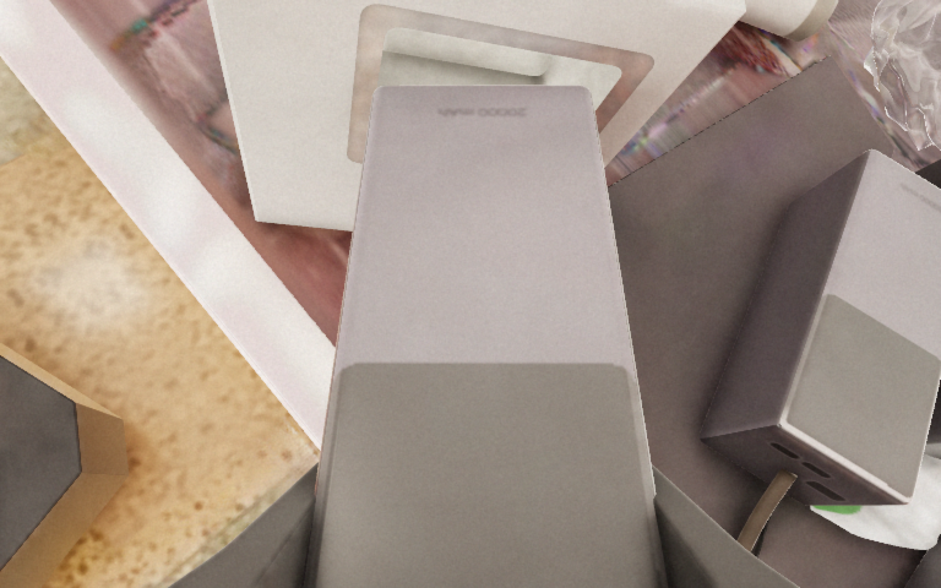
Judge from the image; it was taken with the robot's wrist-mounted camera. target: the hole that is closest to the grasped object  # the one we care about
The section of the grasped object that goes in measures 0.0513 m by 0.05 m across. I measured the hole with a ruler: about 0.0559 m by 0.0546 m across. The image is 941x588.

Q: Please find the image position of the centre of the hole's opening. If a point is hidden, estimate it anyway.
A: (481, 116)

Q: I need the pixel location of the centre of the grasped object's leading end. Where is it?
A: (481, 158)

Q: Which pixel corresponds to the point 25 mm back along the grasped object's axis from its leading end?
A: (481, 231)

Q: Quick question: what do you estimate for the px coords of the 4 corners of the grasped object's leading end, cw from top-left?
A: (374, 81), (590, 80), (564, 219), (396, 219)

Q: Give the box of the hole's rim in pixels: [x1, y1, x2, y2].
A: [366, 24, 627, 178]

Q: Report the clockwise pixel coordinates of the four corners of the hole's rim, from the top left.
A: (386, 24), (627, 68), (545, 178), (366, 154)

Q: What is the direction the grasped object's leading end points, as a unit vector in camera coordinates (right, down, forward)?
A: [0.01, -0.83, 0.55]

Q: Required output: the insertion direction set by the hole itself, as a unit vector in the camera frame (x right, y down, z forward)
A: [0.01, -0.95, 0.31]

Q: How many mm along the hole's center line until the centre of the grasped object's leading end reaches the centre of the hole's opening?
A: 10.2 mm

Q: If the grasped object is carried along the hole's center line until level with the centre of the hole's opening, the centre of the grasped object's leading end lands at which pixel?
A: (481, 125)

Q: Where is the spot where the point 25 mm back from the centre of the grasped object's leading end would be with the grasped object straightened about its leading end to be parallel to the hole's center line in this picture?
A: (480, 246)

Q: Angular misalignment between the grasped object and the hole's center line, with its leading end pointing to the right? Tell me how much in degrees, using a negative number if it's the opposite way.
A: 0

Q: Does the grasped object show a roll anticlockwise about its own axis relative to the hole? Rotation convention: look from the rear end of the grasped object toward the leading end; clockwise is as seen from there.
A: yes

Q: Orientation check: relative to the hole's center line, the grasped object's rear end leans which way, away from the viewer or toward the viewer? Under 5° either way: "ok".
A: toward

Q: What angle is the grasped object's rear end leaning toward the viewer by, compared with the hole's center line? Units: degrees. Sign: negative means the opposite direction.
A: 16

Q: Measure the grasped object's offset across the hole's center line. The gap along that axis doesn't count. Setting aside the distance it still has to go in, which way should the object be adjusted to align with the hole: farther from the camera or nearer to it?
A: Nearer
